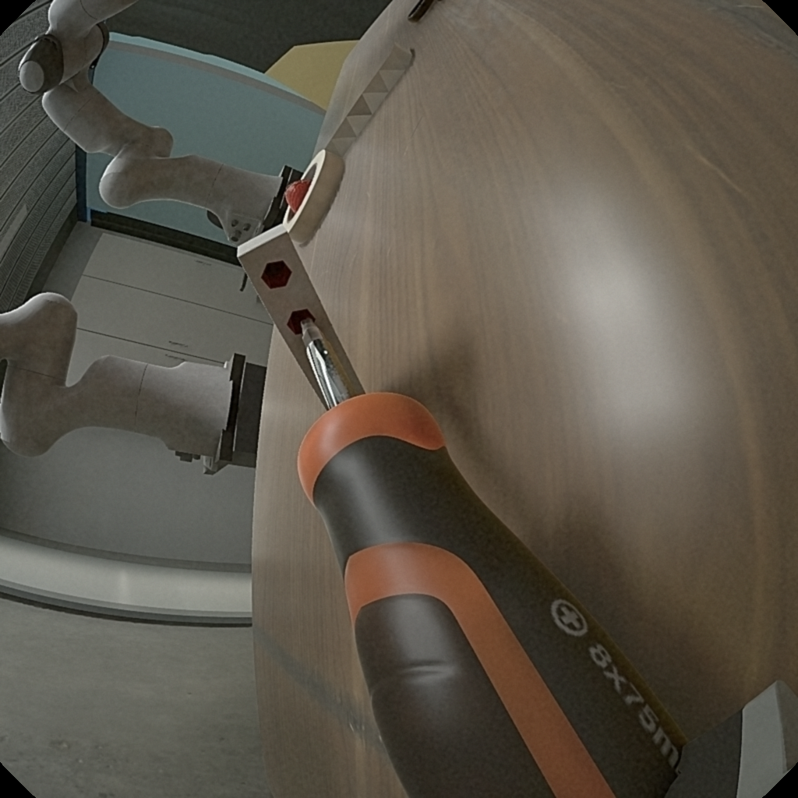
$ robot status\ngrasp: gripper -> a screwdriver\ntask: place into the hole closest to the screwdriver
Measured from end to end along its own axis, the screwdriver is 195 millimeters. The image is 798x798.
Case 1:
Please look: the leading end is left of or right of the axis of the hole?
Right

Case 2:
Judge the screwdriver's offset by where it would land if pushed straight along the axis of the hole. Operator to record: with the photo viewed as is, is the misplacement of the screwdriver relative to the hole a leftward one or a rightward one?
Rightward

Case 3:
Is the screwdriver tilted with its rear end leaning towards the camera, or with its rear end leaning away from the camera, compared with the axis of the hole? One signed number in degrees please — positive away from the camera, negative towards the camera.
0.7

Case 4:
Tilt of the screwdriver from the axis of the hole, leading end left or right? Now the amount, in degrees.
Left, 0.1°

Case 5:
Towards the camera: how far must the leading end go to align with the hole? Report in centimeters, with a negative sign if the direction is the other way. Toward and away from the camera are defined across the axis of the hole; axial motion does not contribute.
-0.03
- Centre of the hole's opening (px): (301, 321)
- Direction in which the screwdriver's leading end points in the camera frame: [-0.39, -0.56, 0.74]
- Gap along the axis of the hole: 0.17 cm
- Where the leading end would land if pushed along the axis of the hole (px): (305, 319)
